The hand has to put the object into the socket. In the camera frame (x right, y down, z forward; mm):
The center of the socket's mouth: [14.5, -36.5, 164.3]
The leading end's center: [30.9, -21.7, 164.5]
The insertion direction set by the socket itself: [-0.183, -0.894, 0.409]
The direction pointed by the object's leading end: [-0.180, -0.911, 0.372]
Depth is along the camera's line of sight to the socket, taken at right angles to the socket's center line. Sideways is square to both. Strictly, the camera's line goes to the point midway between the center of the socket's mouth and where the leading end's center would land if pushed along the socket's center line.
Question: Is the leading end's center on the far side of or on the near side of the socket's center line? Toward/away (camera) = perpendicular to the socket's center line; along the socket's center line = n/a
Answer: Far side
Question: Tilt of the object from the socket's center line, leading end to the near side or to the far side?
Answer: Near side
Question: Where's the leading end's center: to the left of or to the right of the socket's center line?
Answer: Right
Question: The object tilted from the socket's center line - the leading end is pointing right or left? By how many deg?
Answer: Right, 0.8 degrees
